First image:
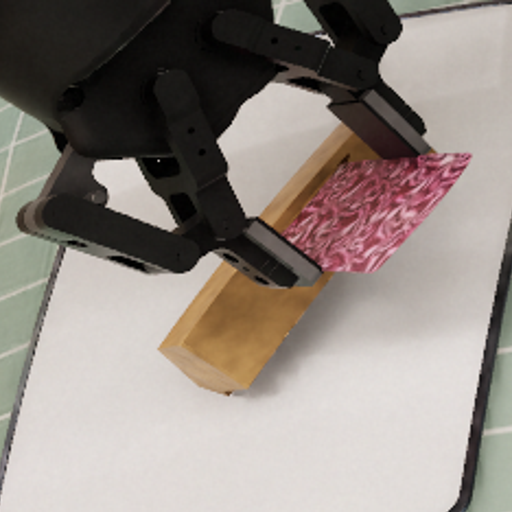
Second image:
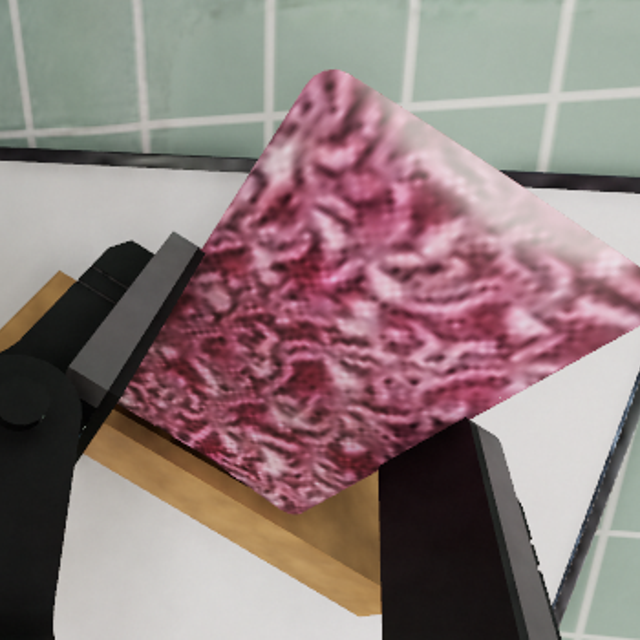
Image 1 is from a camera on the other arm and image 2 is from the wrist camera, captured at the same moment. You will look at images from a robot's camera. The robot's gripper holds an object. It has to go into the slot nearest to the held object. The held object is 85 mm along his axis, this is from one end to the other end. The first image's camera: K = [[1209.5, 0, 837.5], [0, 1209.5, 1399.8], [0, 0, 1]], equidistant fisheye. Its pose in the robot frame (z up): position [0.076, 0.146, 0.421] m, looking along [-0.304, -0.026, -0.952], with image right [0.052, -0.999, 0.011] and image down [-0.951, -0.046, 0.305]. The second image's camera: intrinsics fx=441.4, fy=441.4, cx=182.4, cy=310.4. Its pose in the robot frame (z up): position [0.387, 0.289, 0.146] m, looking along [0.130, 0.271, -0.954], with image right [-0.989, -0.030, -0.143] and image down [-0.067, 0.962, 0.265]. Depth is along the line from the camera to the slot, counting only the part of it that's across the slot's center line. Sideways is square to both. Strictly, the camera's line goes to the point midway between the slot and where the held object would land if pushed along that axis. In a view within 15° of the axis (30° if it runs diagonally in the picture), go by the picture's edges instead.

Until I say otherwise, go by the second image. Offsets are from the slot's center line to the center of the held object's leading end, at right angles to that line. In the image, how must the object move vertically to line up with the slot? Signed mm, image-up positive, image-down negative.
+4.8 mm
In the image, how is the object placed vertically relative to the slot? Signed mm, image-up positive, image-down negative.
-4.8 mm
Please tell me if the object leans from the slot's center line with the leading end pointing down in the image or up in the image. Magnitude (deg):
4° down
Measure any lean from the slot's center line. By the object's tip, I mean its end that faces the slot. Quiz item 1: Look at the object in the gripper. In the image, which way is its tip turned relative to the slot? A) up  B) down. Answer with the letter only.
B
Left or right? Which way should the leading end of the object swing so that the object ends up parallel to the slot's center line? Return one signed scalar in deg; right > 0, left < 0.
5
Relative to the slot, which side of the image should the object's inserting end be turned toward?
Right
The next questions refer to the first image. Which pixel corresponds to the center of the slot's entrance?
(306, 208)
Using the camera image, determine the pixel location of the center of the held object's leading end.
(295, 216)
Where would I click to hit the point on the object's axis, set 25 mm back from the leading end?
(330, 214)
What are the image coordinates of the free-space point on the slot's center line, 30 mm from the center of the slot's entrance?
(346, 199)
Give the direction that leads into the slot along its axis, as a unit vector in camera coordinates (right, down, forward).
[-0.76, -0.56, 0.33]
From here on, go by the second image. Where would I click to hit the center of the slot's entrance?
(179, 439)
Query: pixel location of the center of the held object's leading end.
(201, 455)
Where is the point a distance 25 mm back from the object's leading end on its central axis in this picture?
(253, 408)
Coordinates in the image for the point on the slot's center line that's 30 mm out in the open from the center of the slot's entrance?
(227, 385)
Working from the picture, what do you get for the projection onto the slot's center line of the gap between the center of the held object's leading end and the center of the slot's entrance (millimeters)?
2.9
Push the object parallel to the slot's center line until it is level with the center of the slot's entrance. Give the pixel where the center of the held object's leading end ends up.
(197, 459)
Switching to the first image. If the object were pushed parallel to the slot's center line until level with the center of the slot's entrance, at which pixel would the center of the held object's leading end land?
(291, 217)
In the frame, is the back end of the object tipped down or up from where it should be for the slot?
down
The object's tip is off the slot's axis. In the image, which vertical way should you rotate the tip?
Down
